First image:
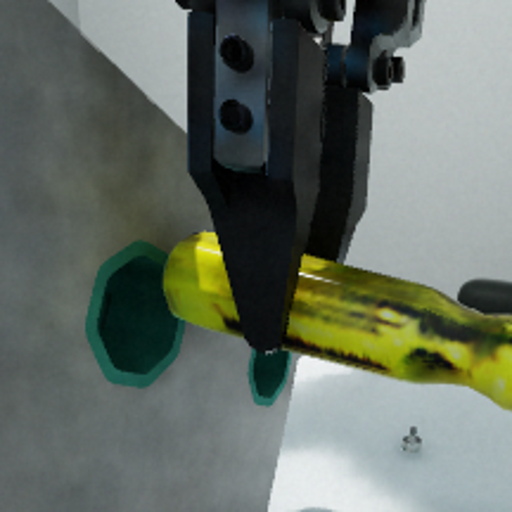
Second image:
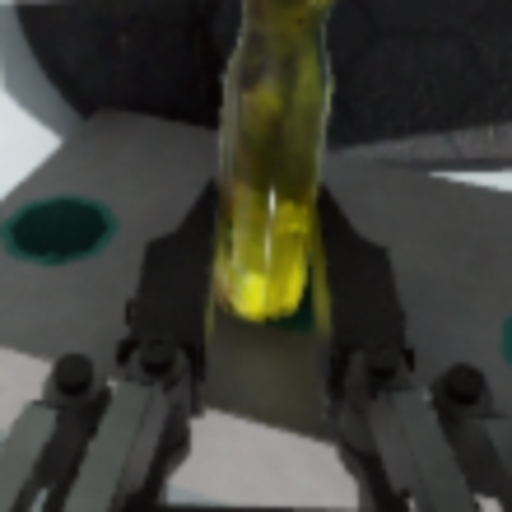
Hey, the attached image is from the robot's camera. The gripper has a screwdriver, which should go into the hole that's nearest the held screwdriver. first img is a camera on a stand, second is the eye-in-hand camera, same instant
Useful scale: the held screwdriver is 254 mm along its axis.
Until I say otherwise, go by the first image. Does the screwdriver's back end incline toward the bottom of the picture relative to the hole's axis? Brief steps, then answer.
Leading end at (183,273)
50 mm back along its center line: (383,329)
If it were straight, that would be at (388,306)
The difference has a component of 23.3 px toward the bottom of the picture
At about 4.39 px/mm, that's 23.3 / 4.39 = 5.3 mm
Its back end leans asin(5.3 / 50) = 6° that way, so its leading end points toward the top of the picture
So: Yes
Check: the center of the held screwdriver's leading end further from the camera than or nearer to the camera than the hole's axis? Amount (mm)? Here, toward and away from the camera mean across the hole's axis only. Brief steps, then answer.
The first image: leading end at (183,273), hole at (143,316)
The second image: leading end at (257,303), hole at (294,286)
Let g be the gap along the axis, d the offset away from the first image's camera, and s the offset downward in the first image
s ≈ -11.2 mm
In the first image it looks 6.8 mm out along the axis: 0.81 g + 0.58 d + 0.03 s = 6.8
In the second image it looks -8.7 mm across the axis (right is positive): -1.0 d + 0.03 s = -8.7
Solving: g = 2.8 mm, d = 8.4 mm
So: Further, 8.4 mm
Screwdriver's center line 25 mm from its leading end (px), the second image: (264,216)
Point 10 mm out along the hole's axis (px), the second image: (297,256)
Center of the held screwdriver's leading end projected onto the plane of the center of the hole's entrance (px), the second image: (256,311)
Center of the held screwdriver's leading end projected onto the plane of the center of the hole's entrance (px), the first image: (172,272)
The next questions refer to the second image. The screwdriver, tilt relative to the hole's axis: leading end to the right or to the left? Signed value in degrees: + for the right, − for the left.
0
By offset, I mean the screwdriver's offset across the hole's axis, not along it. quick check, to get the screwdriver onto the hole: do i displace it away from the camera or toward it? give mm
away from the camera, 10.6 mm
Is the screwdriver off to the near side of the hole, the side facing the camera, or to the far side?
near
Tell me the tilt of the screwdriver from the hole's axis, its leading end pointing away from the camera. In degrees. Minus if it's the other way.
-6
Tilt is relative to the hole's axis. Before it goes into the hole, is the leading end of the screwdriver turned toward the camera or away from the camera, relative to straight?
toward
